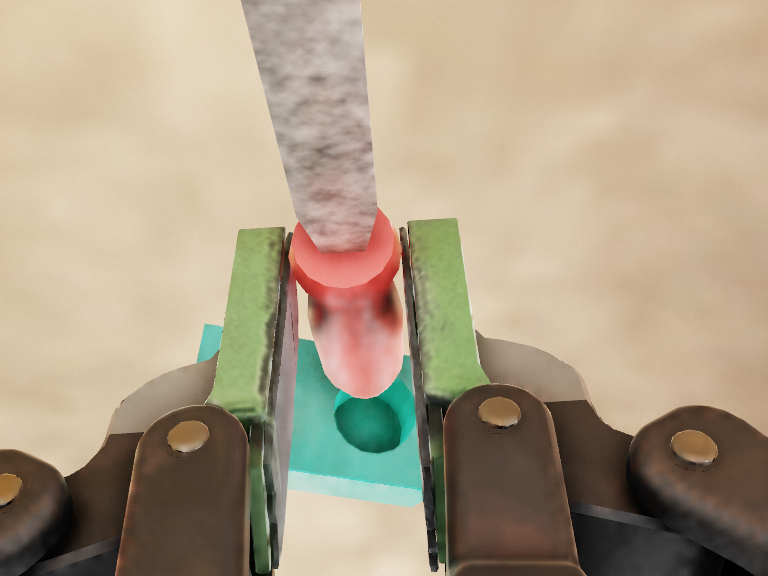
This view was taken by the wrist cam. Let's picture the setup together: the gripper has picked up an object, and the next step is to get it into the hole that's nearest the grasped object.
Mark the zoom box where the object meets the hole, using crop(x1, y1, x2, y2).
crop(260, 260, 520, 520)
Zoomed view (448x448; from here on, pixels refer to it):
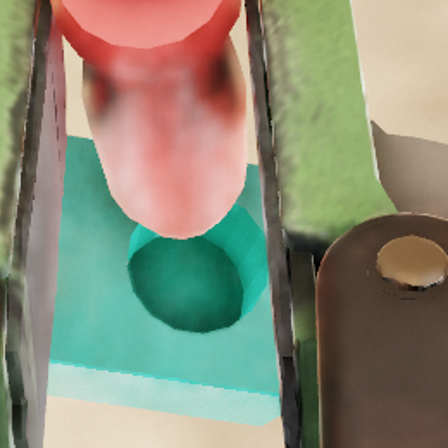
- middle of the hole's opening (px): (198, 261)
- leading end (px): (180, 190)
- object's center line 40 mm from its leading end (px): (159, 67)
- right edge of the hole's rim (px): (269, 262)
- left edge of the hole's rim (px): (126, 259)
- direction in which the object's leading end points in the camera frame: [0.03, 0.37, 0.93]
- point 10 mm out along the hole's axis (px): (206, 244)
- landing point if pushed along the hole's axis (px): (179, 194)
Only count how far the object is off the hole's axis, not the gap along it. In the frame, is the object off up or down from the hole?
up
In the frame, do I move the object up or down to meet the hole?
down
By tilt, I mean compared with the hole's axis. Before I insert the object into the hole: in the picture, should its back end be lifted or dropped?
Dropped
